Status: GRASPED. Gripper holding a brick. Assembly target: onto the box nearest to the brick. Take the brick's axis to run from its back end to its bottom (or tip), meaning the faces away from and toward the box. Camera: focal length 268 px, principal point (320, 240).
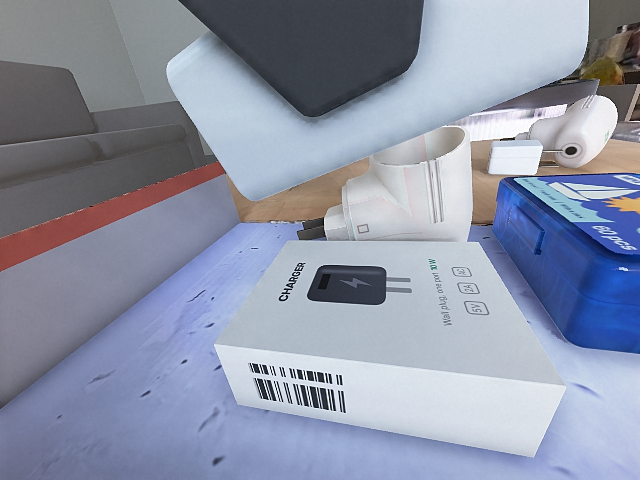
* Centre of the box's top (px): (370, 283)
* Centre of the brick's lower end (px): (379, 128)
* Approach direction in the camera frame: [0.11, 0.89, 0.45]
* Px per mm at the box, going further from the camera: 2.0
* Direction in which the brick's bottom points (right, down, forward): [0.43, 0.78, 0.46]
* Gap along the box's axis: 44 mm
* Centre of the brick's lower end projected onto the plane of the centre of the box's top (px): (381, 298)
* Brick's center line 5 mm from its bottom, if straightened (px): (379, 100)
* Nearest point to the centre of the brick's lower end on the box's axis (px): (365, 126)
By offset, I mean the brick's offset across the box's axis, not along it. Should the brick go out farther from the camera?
Yes
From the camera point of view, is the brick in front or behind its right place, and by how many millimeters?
In front, 7 mm
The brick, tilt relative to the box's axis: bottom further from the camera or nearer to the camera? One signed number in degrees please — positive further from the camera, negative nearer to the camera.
7.0
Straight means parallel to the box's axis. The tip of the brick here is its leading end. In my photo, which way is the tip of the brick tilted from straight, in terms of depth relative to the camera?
Away from the camera
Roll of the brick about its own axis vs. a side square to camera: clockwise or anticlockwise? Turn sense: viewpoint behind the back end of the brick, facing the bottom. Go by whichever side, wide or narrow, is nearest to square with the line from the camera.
Clockwise
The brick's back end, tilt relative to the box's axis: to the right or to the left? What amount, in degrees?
Left, 18.5°
